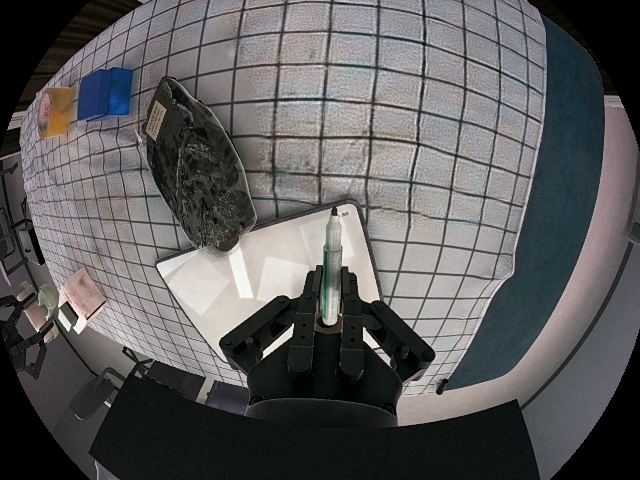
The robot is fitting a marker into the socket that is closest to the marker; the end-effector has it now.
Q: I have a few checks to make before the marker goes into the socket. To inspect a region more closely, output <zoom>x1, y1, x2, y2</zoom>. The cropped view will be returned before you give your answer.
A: <zoom>270, 270, 370, 370</zoom>
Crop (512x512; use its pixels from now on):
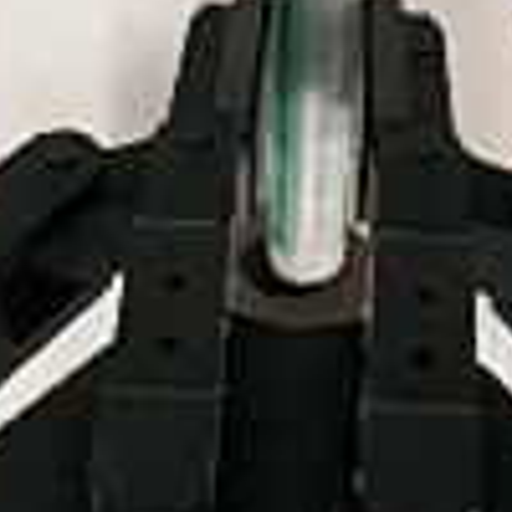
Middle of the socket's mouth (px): [286, 265]
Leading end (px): [305, 257]
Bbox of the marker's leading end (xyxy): [268, 229, 342, 285]
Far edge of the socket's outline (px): [291, 234]
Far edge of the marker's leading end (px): [309, 229]
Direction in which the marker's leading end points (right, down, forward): [0.00, 0.86, 0.51]
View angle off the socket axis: 45°
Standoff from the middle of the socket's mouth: 4.7 mm
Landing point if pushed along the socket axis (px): [302, 273]
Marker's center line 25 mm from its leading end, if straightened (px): [321, 163]

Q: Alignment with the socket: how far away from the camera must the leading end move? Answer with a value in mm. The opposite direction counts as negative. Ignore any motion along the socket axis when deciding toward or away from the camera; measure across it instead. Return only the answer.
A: +1.5

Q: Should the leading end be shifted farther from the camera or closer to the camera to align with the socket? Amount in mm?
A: 1.5 mm farther

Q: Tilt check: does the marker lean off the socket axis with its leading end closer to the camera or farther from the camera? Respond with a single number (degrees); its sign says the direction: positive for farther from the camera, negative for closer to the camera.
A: +6

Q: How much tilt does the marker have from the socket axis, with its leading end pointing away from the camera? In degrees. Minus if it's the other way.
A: +6

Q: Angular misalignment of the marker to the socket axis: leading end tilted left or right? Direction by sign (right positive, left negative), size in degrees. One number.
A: +4
